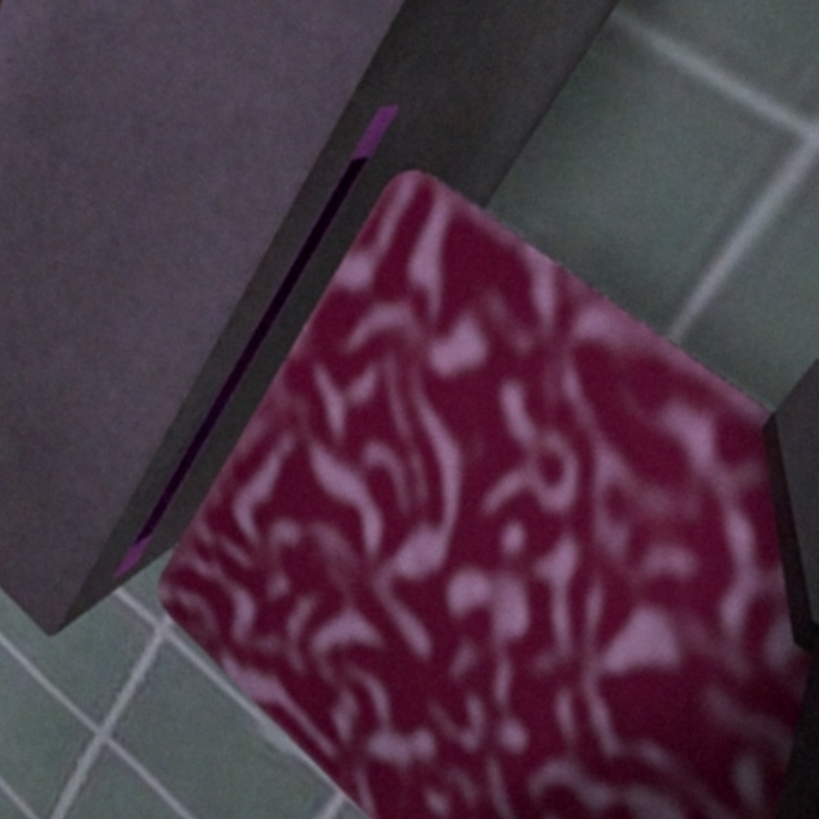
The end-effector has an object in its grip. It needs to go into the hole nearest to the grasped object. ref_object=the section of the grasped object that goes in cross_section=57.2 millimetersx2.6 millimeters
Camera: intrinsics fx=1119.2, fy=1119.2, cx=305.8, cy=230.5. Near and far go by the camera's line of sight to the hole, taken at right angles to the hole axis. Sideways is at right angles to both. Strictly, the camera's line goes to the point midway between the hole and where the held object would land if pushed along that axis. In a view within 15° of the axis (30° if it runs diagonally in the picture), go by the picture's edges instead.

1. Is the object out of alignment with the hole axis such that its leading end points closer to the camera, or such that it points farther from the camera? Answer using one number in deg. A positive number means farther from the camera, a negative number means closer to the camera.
+6
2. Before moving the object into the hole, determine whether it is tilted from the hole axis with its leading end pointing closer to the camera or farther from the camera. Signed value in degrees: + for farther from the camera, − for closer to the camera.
+6
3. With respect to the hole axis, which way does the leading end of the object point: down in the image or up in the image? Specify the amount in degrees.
0°
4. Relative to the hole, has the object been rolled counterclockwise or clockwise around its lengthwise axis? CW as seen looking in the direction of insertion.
clockwise
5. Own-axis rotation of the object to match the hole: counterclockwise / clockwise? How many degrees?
8° counterclockwise
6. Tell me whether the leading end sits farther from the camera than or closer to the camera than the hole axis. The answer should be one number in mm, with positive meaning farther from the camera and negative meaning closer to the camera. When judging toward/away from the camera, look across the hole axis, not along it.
-8.7
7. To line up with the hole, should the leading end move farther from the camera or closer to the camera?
farther
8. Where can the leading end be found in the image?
[271, 391]
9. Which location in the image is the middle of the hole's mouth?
[240, 368]
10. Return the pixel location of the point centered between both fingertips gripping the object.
[674, 750]
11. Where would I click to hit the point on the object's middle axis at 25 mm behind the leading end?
[461, 554]
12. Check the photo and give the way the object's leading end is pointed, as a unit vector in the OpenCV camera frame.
[-0.73, -0.56, 0.39]
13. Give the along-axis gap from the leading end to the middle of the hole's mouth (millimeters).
6.5
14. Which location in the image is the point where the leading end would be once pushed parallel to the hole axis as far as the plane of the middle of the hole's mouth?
[225, 351]
